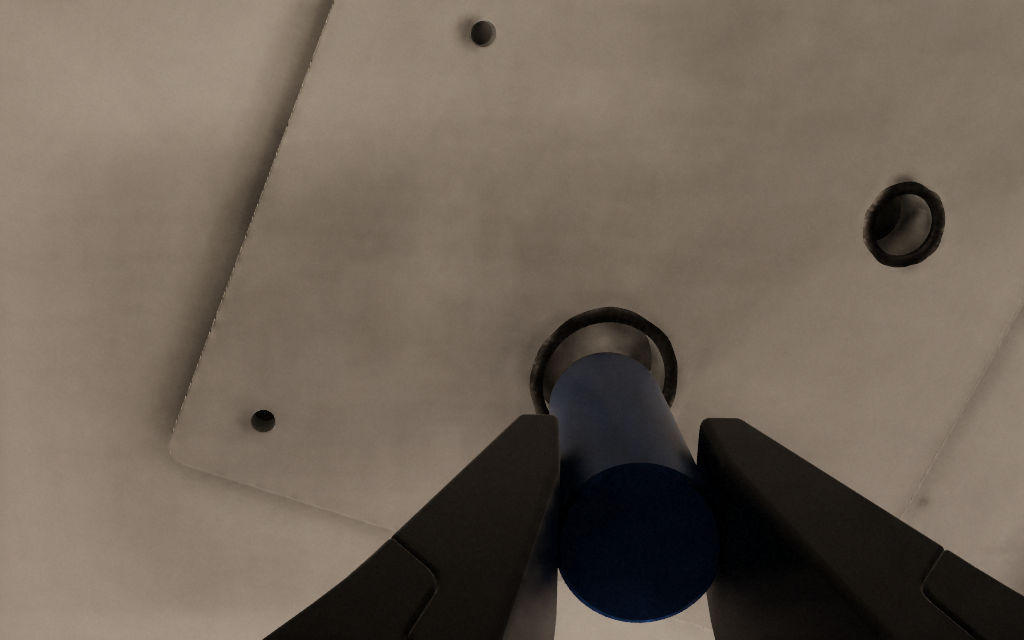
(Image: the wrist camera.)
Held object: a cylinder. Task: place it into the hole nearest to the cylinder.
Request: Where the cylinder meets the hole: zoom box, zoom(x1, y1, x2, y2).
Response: zoom(380, 80, 940, 640)
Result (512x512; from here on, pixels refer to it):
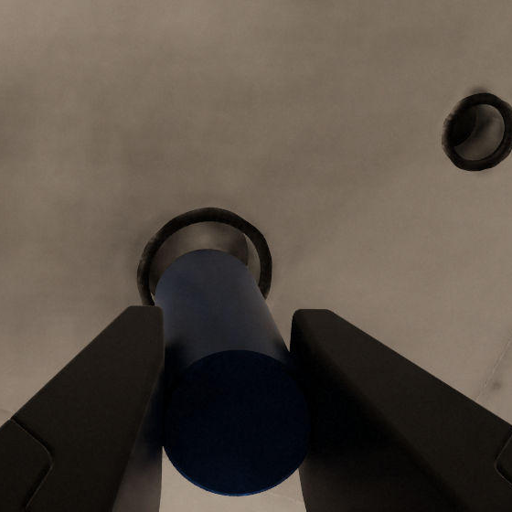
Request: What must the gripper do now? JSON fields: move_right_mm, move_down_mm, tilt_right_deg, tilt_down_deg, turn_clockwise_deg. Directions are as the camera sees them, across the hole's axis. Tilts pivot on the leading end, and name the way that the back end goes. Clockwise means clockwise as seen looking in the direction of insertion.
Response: {"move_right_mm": 1.5, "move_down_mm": -0.9, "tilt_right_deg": 10, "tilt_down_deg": 7, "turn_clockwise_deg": 0}
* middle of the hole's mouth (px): (205, 276)
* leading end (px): (206, 298)
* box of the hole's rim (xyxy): [148, 221, 261, 329]
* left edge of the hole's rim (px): (148, 279)
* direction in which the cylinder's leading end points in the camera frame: [0.03, -0.18, 0.98]
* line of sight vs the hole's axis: 25°
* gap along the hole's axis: 7.1 mm
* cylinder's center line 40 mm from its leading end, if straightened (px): (286, 431)
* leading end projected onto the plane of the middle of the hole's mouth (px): (196, 282)
